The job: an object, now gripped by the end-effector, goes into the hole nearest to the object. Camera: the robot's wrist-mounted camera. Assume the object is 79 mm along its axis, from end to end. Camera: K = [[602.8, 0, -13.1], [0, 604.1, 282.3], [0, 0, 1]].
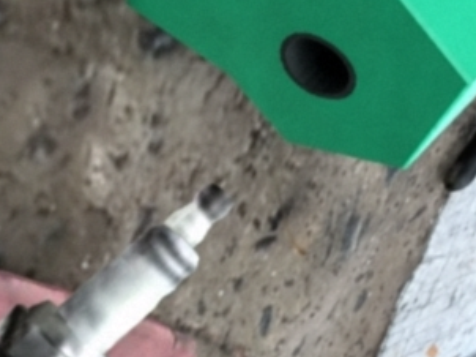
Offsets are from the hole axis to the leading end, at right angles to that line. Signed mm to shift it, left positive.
3.9 mm
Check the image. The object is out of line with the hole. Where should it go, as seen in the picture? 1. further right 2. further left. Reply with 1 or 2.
2
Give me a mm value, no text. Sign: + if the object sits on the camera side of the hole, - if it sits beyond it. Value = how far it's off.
6.2
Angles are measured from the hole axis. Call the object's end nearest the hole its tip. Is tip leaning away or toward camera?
toward
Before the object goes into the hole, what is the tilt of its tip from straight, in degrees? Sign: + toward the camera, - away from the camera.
+11°
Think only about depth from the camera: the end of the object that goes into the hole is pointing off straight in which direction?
Toward the camera
